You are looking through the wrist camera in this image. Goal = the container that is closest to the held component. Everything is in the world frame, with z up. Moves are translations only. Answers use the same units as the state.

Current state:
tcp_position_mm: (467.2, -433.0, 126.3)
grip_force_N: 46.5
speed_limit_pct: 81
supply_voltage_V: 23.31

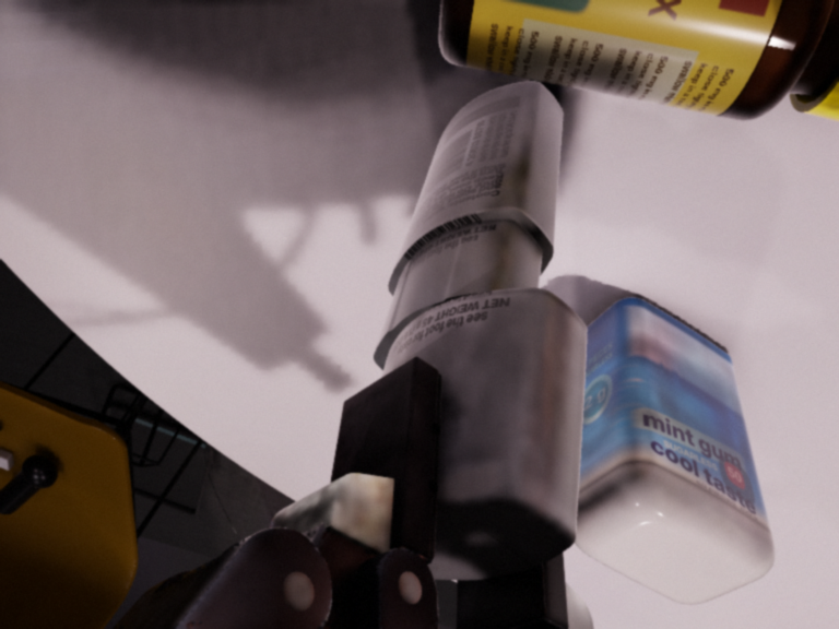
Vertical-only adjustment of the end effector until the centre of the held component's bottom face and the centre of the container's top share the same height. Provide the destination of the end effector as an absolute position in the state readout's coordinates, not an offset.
(467.2, -433.0, 120.9)

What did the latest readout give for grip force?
46.5 N

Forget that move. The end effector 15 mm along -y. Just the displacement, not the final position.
(0.0, -15.0, 0.0)
